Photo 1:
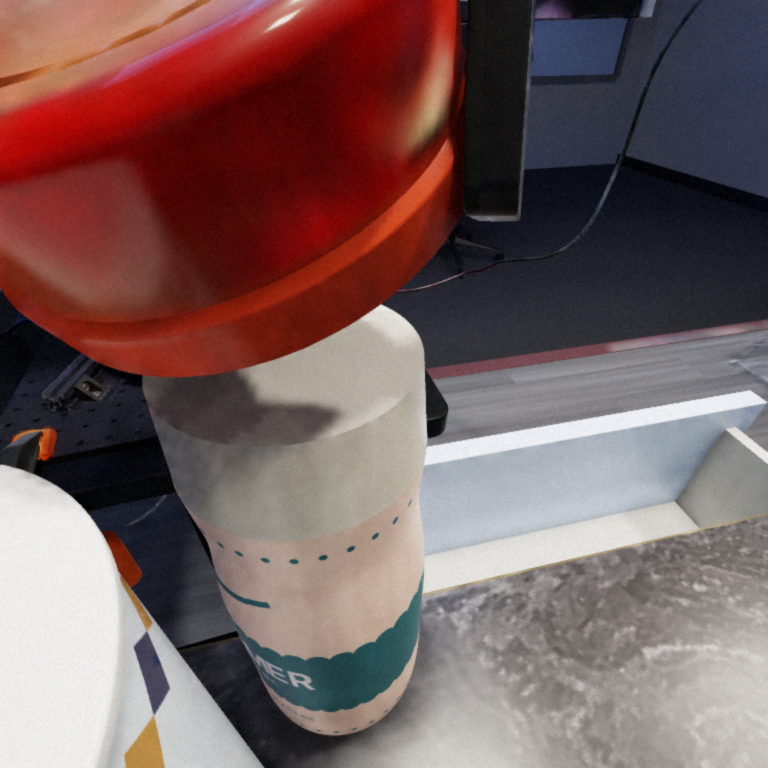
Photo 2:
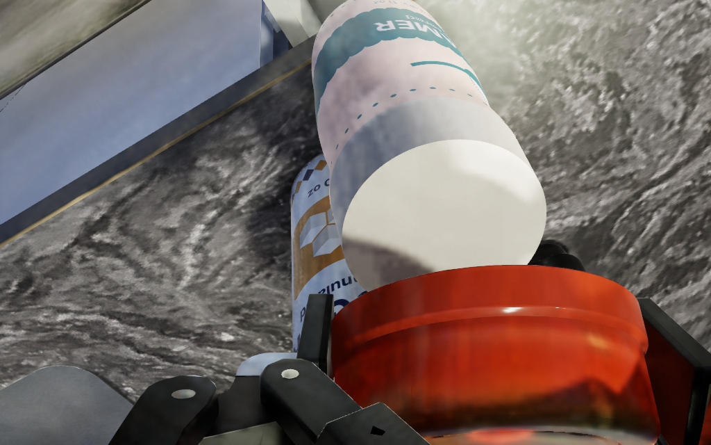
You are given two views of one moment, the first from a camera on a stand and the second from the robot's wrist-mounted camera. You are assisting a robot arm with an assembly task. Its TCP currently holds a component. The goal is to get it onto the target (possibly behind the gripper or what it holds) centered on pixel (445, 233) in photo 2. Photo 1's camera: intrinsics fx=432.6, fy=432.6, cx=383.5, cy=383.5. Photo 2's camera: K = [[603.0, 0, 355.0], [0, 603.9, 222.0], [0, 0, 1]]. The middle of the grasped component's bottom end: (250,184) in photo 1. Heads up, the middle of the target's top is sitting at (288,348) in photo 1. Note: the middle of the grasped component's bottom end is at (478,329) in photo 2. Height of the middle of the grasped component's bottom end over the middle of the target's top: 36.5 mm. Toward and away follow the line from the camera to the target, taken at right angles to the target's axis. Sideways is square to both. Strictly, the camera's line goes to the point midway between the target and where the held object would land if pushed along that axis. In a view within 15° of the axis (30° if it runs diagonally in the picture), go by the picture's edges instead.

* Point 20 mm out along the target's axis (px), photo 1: (274,265)
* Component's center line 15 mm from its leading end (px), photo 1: (199,91)
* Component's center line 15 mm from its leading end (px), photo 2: (485,388)
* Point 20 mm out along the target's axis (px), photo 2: (461,275)
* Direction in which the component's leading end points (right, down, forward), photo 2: [-0.01, -0.86, 0.52]
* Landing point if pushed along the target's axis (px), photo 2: (446,246)
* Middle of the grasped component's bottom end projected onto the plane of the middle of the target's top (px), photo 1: (283,360)

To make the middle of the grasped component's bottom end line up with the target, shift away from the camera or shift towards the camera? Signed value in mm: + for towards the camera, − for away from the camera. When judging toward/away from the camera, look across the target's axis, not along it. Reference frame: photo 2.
4.7

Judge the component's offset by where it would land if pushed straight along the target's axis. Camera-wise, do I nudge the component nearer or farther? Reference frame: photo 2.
nearer

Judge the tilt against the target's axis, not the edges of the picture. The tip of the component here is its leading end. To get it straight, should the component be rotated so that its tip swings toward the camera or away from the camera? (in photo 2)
Away from the camera

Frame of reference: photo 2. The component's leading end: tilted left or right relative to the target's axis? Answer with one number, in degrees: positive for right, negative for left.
14

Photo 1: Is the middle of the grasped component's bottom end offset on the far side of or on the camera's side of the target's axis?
Camera's side

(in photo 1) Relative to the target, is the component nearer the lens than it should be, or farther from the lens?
Nearer

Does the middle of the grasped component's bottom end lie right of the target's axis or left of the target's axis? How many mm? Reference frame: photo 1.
1.7 mm left

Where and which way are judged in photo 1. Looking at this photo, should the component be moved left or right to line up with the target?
It should be moved right.
